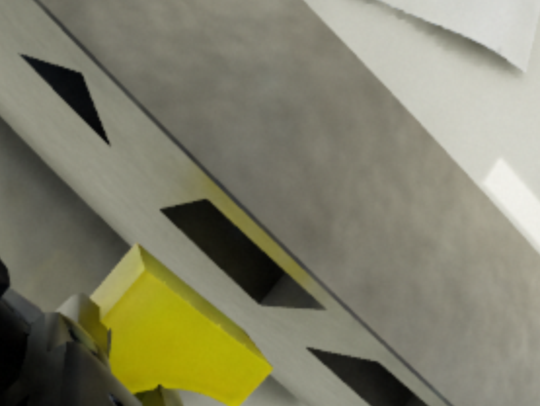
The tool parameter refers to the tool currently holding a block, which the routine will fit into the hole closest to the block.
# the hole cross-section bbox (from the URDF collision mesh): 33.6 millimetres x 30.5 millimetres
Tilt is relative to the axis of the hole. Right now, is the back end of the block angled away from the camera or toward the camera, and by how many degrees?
Away from the camera, 16 degrees
